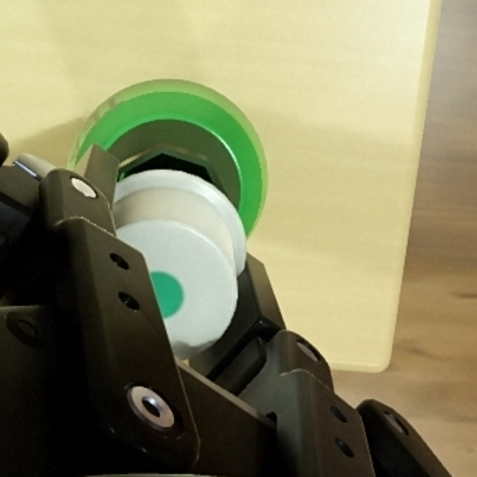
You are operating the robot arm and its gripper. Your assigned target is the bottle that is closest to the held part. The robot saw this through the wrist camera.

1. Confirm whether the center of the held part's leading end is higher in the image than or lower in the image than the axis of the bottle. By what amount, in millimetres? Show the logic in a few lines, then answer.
Leading end at [163, 248], bottle at [167, 212]
Gap along the axis ≈ 4.9 mm
Pushed straight on, it lands at [163, 244]
Its miss has a component of 31.8 px down in the image
Scale that way ≈ 4.41 px/mm
Offset = 31.8 / 4.41 = 7.2 mm
Answer: Lower, 7.2 mm

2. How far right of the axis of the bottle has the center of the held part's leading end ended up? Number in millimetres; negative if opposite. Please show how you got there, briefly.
Leading end at [163, 248], bottle at [167, 212]
Gap along the axis ≈ 4.9 mm
Pushed straight on, it lands at [163, 244]
Its miss has a component of 3.8 px left
Scale that way ≈ 4.48 px/mm
Offset = 3.8 / 4.48 = 0.8 mm
Answer: -0.8

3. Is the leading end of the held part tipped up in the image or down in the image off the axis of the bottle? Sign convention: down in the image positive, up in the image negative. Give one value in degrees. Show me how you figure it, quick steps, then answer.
Leading end at [163, 248]
20 mm back along its center line: [158, 287]
If it were straight, that would be at [162, 268]
The difference has a component of 19.3 px down in the image
At about 5.1 px/mm, that's 19.3 / 5.1 = 3.8 mm
Its rear end leans asin(3.8 / 20) = 11° that way, so its leading end points up in the image
Answer: -11

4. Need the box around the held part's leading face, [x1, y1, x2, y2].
[81, 169, 245, 322]

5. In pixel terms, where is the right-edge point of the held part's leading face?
[246, 249]

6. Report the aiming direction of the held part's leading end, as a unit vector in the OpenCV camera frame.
[0.04, -0.34, 0.94]

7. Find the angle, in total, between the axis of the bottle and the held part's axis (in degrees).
11 degrees
